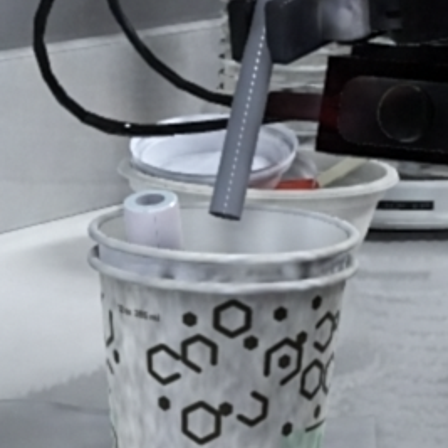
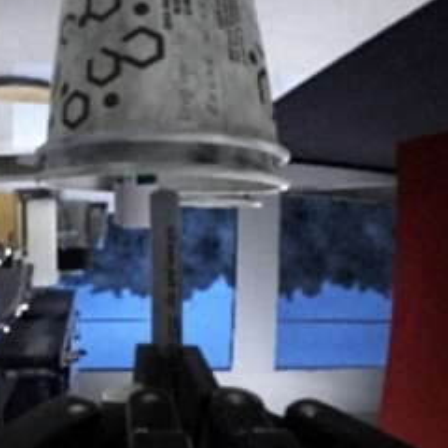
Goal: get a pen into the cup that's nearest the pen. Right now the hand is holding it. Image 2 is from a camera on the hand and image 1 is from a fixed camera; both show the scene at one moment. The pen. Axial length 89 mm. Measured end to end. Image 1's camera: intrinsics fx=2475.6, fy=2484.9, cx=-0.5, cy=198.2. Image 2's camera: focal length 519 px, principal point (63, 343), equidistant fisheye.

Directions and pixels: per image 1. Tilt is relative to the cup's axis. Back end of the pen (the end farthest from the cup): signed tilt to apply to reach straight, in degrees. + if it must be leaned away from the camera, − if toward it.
-21°
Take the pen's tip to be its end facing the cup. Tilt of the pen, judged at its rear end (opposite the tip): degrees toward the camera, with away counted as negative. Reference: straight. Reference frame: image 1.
-21°
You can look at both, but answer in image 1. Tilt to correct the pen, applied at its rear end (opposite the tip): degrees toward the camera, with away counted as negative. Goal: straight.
21°
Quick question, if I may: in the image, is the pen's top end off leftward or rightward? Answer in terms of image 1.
It is off 10° rightward.
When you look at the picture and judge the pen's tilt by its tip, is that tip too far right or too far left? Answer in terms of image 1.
The tip is too far left.
